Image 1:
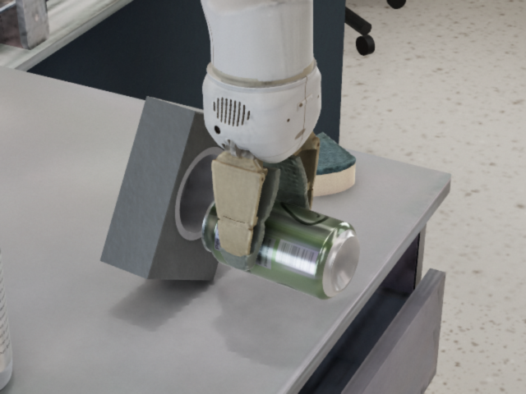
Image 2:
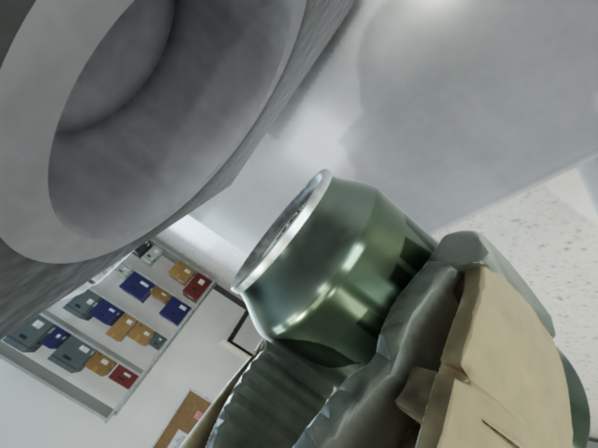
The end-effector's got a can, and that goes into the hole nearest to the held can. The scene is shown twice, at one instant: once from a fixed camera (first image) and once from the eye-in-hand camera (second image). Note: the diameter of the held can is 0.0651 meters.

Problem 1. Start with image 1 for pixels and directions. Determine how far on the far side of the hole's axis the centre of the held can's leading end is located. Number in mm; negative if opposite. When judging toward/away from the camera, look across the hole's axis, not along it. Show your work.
Image 1: leading end at (219, 221), hole at (203, 193)
Image 2: leading end at (277, 225), hole at (203, 126)
Let g be the gap along the axis, d the offset away from image 1's camera, and s the offset downward in image 1
s ≈ 17.6 mm
In image 1 it looks 19.6 mm out along the axis: 0.87 g + 0.5 d = 19.6
In image 2 it looks 11.0 mm across the axis (down is positive): -0.97 d - 0.26 s = 11.0
Solving: g = 31.8 mm, d = -16.1 mm
So: -16.1
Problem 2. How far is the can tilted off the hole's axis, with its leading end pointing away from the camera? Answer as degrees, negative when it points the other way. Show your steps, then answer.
If it were straight, the can would be seen about 61° from end-on
It's seen about 61° from end-on
Its rear end leans 61 - 61 = 0°
So: 0
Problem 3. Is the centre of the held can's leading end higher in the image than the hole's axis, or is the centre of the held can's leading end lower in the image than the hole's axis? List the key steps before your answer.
Leading end at (219, 221), hole at (203, 193)
Gap along the axis ≈ 32.0 mm
Pushed straight in, it lands at (187, 210)
Its miss has a component of 20.7 px down in the image
Scale that way ≈ 1.17 px/mm
Offset = 20.7 / 1.17 = 17.7 mm
So: lower
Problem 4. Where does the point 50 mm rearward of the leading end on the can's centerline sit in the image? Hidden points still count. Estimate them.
(269, 238)
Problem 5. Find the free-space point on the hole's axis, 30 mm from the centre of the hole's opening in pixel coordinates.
(232, 203)
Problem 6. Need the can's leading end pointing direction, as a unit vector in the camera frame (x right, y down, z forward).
[-0.84, -0.28, 0.46]
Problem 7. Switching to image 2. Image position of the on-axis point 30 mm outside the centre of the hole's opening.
(296, 202)
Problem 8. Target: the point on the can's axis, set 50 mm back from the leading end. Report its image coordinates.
(377, 304)
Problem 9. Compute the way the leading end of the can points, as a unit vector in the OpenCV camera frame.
[-0.77, -0.62, -0.15]
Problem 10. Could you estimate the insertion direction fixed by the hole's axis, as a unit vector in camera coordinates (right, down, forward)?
[-0.77, -0.62, -0.16]
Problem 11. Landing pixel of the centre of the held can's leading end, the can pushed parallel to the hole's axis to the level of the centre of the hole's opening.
(203, 167)
